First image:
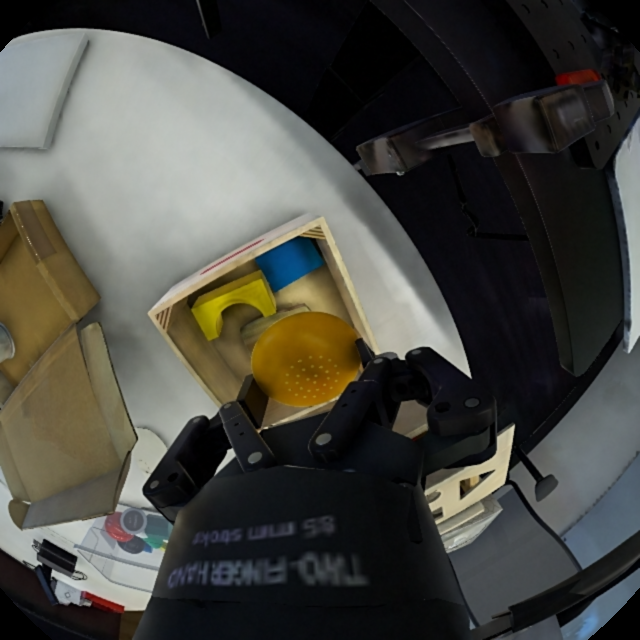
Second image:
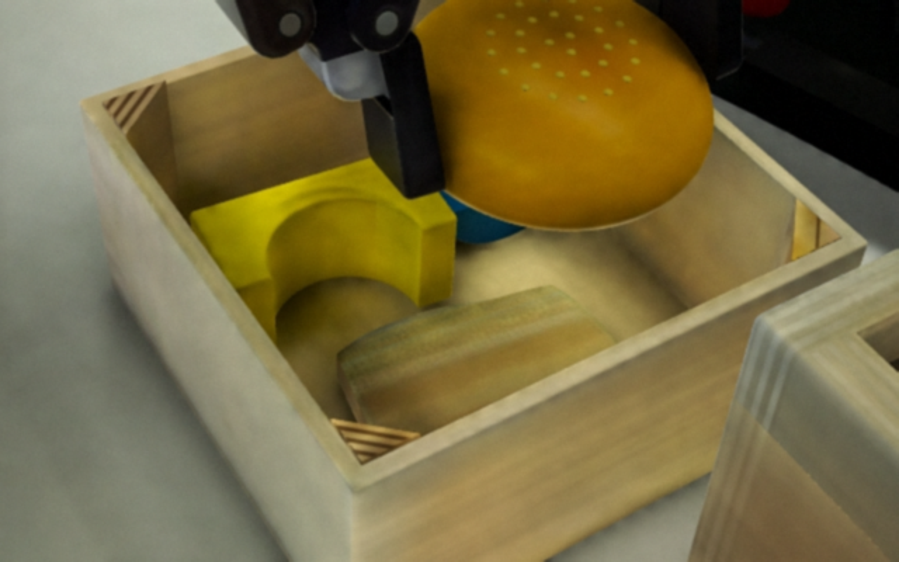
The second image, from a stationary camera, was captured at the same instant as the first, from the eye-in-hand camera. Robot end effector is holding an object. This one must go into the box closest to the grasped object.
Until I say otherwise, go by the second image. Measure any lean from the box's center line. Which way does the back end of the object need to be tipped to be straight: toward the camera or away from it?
The back end needs to be tipped away from the camera.
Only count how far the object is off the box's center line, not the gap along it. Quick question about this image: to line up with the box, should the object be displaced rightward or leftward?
It should be displaced leftward.
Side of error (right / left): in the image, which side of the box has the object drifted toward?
Right
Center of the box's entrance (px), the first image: (275, 347)
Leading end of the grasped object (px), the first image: (306, 358)
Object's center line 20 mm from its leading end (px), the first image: (312, 377)
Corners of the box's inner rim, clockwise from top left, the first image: (154, 315), (319, 224), (383, 372), (247, 434)
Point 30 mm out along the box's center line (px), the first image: (278, 371)
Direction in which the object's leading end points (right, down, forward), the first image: [-0.22, -0.47, 0.85]
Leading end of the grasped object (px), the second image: (548, 116)
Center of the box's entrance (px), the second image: (460, 168)
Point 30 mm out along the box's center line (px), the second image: (466, 63)
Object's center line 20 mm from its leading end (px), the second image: (562, 48)
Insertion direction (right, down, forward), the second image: [-0.04, 0.70, 0.72]
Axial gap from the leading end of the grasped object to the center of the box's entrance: 15.0 mm
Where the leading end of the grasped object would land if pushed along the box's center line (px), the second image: (542, 167)
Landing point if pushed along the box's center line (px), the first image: (303, 347)
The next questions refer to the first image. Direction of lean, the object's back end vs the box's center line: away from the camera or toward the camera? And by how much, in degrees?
Away, 6°
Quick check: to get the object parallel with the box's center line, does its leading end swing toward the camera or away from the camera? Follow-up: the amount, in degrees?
Away, 6°
